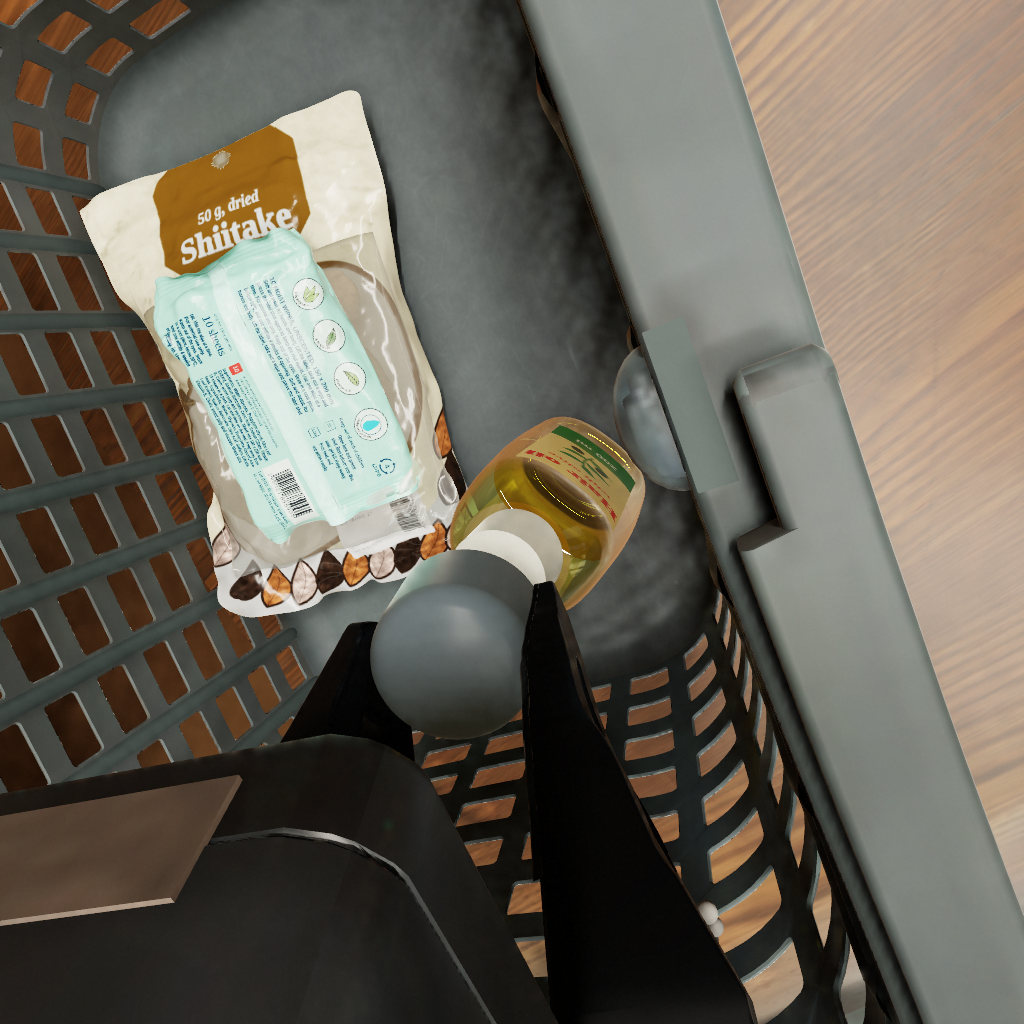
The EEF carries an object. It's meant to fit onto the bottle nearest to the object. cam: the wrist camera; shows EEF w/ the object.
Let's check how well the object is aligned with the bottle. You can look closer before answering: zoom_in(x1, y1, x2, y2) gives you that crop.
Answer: zoom_in(310, 440, 610, 740)
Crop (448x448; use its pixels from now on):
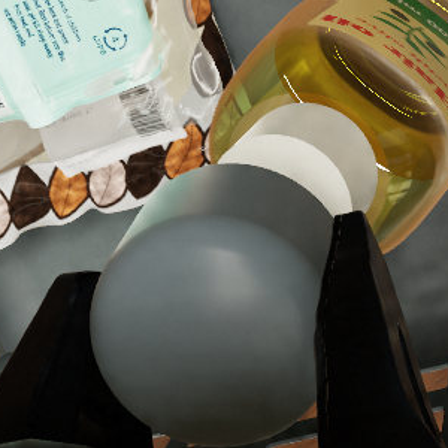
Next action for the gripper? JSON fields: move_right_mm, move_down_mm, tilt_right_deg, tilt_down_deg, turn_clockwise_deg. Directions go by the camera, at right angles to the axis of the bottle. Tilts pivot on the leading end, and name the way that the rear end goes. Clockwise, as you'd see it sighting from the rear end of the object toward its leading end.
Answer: {"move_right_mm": -3.7, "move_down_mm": 2.5, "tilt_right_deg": -9, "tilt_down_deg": -1, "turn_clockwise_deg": 0}
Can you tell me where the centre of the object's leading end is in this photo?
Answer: (237, 270)
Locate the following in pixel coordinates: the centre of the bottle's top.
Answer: (275, 209)
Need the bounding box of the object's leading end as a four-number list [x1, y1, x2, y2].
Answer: [126, 163, 350, 371]
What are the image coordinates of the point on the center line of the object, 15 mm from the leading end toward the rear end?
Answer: (219, 316)
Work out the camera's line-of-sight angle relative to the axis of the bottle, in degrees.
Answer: 26 deg
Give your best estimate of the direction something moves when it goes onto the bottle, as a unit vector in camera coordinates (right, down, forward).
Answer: [0.26, -0.24, 0.94]
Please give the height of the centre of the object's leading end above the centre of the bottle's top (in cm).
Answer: 3.33 cm
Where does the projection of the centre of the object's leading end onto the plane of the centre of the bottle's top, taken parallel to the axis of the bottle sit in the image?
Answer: (295, 198)
